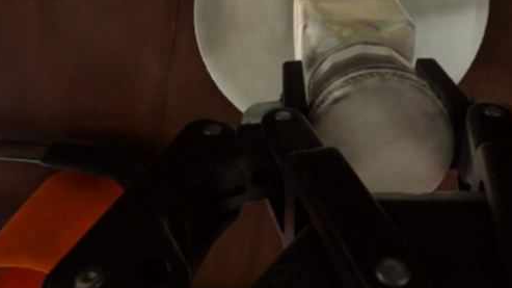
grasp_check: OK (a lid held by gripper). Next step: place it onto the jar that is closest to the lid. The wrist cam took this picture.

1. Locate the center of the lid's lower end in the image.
x=374, y=133
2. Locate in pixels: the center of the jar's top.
x=366, y=104
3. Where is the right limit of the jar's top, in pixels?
x=422, y=87
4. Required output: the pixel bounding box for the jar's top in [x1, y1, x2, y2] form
[308, 52, 423, 150]
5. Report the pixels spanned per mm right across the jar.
3.0
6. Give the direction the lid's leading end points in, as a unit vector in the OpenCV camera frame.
[0.01, -0.25, 0.97]
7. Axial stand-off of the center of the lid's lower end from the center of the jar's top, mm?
16.2 mm
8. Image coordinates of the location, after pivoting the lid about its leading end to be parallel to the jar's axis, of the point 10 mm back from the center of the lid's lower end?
x=380, y=154
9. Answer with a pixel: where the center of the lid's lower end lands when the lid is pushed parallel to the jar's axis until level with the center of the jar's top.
x=365, y=105
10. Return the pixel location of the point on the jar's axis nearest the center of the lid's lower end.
x=375, y=132
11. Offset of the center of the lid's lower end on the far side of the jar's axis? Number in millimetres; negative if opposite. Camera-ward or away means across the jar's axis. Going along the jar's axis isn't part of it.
+0.3
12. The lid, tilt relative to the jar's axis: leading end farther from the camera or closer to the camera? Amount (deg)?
farther, 10°
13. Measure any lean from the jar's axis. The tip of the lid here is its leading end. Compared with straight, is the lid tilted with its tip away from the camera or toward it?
It's tilted with its tip away from the camera.
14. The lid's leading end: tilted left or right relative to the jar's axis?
left
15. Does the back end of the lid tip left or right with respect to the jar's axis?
right
